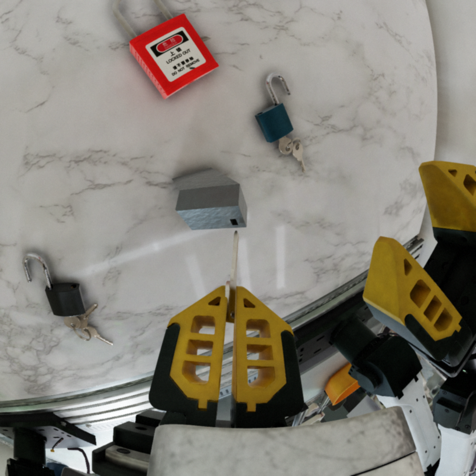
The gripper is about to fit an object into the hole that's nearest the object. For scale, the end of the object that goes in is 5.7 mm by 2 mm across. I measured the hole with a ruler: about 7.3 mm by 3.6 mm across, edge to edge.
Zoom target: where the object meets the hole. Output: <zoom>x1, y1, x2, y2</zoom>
<zoom>190, 190, 290, 290</zoom>
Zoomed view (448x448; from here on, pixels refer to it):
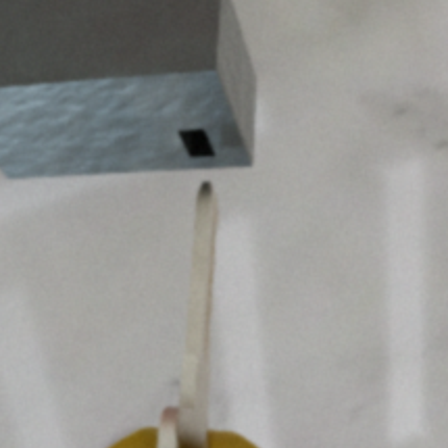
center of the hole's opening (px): (196, 143)
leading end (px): (208, 186)
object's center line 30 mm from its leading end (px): (193, 412)
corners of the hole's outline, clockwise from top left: (177, 130), (204, 129), (215, 156), (189, 157)
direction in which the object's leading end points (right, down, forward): [0.06, -0.92, 0.38]
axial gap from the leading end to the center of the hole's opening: 5.0 mm
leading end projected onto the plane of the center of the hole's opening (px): (210, 153)
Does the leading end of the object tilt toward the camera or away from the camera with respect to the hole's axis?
toward
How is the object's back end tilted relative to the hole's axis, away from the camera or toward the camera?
away
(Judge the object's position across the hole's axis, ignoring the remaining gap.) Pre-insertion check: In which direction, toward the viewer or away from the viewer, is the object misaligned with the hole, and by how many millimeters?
Away from the viewer, 2.5 mm
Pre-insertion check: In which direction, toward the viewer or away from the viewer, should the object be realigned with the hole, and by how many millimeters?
Toward the viewer, 2.5 mm
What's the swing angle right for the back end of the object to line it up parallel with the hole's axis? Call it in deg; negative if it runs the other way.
0
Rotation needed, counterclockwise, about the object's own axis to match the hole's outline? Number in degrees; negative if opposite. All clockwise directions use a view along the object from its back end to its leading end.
1
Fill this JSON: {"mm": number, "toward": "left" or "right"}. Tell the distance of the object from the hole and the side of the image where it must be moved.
{"mm": 1.9, "toward": "left"}
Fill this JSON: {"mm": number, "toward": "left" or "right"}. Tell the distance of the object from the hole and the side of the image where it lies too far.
{"mm": 1.9, "toward": "right"}
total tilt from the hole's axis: 3 deg
